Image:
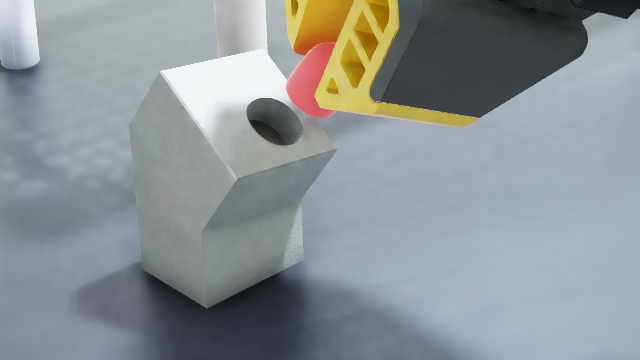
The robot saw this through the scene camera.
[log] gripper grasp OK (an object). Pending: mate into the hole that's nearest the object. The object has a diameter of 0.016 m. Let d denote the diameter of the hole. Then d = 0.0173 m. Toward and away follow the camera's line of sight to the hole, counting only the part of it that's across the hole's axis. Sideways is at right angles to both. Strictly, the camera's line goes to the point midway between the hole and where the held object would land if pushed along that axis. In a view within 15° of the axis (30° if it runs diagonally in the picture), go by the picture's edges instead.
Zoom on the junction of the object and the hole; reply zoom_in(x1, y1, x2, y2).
zoom_in(220, 10, 390, 180)
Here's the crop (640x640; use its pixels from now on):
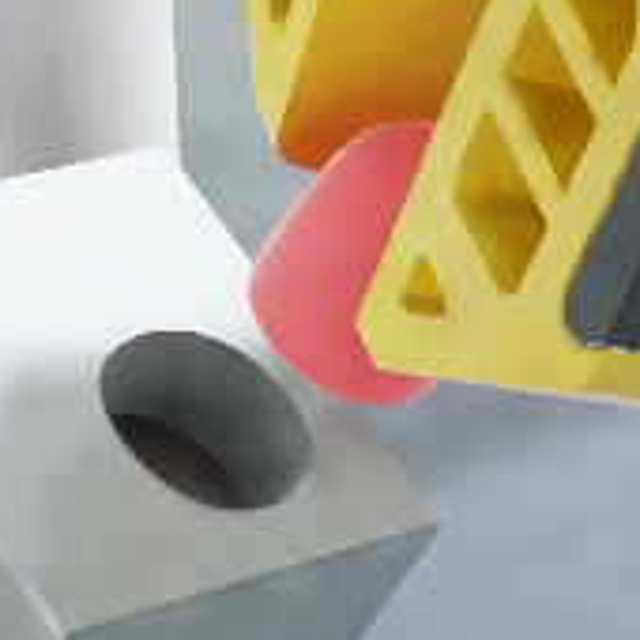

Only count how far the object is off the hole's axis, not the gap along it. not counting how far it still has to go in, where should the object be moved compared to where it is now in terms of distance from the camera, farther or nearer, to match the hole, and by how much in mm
nearer, 4.6 mm

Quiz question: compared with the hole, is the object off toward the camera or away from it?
Away from it

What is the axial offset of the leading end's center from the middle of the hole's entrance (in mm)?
10.9 mm

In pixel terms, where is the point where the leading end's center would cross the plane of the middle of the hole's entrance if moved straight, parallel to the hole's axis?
(278, 420)

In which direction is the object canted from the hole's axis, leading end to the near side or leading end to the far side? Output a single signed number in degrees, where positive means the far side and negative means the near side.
-1

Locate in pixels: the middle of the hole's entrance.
(207, 418)

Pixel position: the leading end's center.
(342, 327)

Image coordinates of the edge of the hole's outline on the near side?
(162, 483)

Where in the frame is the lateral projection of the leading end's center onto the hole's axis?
(270, 325)
